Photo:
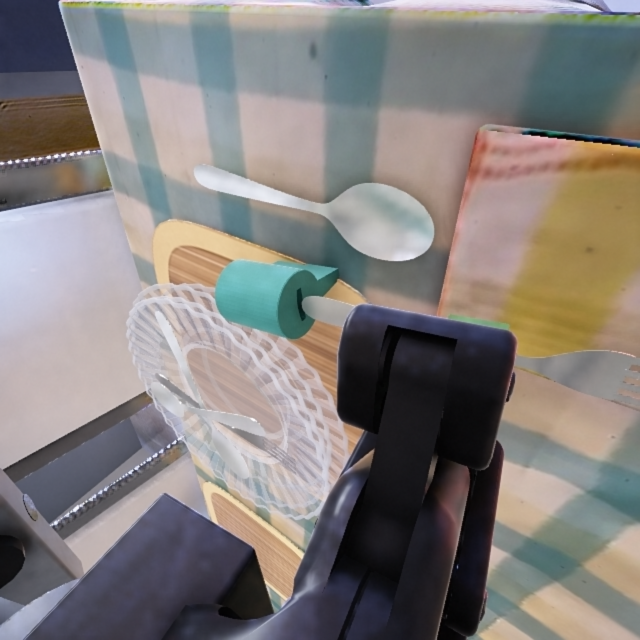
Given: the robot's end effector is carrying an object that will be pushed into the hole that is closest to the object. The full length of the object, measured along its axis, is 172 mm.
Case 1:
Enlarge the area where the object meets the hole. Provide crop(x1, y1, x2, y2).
crop(260, 270, 360, 370)
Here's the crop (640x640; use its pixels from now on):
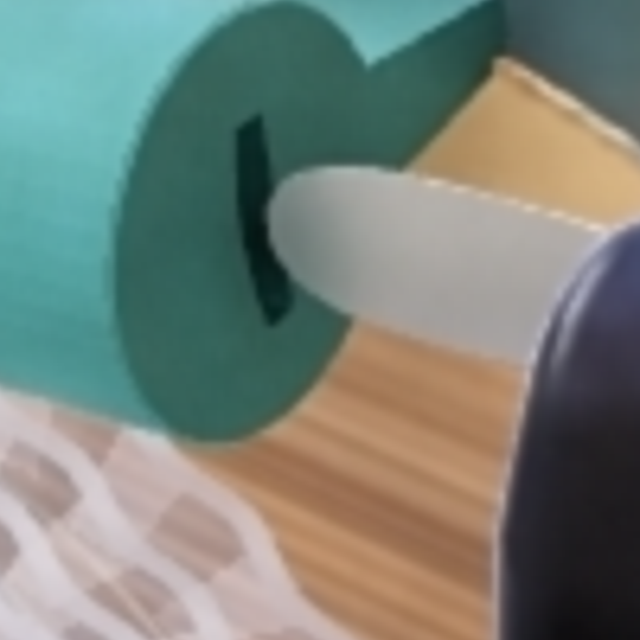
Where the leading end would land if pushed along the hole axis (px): (241, 219)
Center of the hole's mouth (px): (260, 226)
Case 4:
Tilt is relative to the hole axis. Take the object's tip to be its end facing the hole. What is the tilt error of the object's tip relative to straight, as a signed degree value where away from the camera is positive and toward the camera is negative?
-5.4°
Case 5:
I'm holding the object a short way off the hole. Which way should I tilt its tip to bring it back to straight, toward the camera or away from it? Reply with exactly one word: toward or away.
away
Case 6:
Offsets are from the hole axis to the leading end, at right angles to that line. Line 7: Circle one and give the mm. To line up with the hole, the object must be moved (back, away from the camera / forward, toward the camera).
Back, away from the camera, 2.9 mm
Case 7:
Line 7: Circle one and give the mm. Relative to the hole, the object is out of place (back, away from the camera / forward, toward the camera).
Forward, toward the camera, 2.9 mm
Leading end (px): (270, 225)
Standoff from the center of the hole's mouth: 3.0 mm
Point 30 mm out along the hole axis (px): (567, 297)
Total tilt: 5.4 degrees
